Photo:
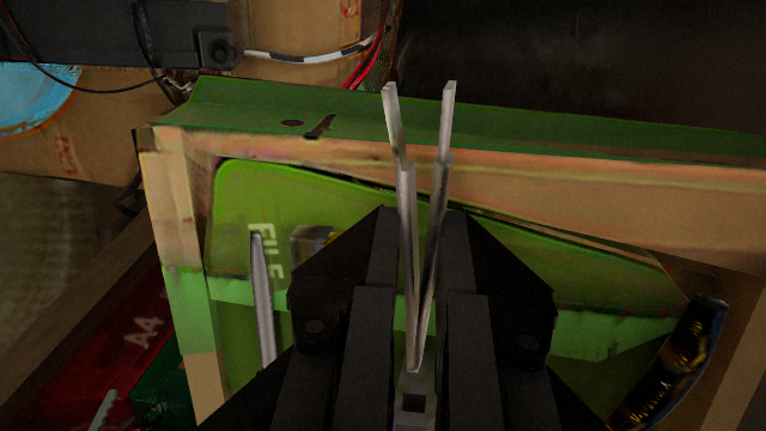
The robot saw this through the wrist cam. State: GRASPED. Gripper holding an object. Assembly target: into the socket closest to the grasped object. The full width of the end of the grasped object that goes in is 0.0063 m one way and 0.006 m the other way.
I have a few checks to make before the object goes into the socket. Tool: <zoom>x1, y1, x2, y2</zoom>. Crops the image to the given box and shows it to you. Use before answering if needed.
<zoom>310, 261, 480, 431</zoom>
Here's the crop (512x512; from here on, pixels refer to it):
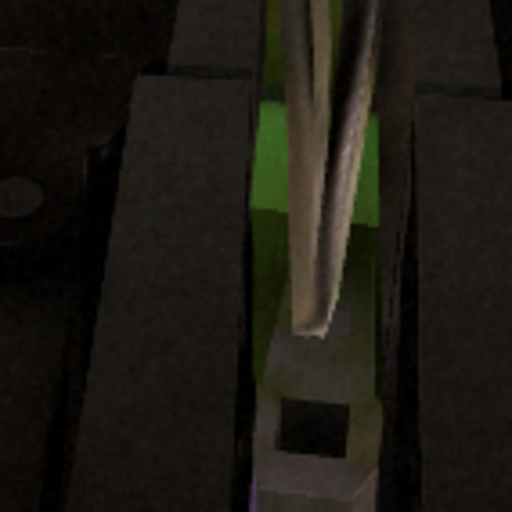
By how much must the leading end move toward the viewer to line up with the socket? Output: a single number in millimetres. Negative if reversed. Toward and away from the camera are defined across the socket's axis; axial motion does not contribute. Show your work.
Leading end at (315, 316), socket at (312, 427)
Gap along the axis ≈ 19.1 mm
Pushed straight in, it lands at (311, 437)
Its miss has a component of 9.9 px toward the viewer
Scale that way ≈ 6.55 px/mm
Offset = 9.9 / 6.55 = 1.5 mm
So: -1.5
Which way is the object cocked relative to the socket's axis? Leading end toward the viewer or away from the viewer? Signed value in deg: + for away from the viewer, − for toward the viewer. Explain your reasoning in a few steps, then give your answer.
Leading end at (315, 316)
30 mm back along its center line: (324, 127)
If it were straight, that would be at (322, 101)
The difference has a component of 23.6 px toward the viewer
At about 5.78 px/mm, that's 23.6 / 5.78 = 4.1 mm
Its back end leans asin(4.1 / 30) = 8° that way, so its leading end points away from the viewer
So: 8
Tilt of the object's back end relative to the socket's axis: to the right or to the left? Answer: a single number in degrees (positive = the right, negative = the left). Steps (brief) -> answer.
Leading end at (315, 316)
30 mm back along its center line: (324, 127)
If it were straight, that would be at (322, 101)
The difference has a component of 2.9 px to the right
At about 9.65 px/mm, that's 2.9 / 9.65 = 0.3 mm
Its back end leans asin(0.3 / 30) = 1° that way, so its leading end points to the left
So: 1
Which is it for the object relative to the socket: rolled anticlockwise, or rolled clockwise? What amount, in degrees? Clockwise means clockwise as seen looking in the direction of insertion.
10 deg clockwise
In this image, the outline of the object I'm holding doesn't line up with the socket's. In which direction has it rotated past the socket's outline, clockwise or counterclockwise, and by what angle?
Clockwise, 10°.
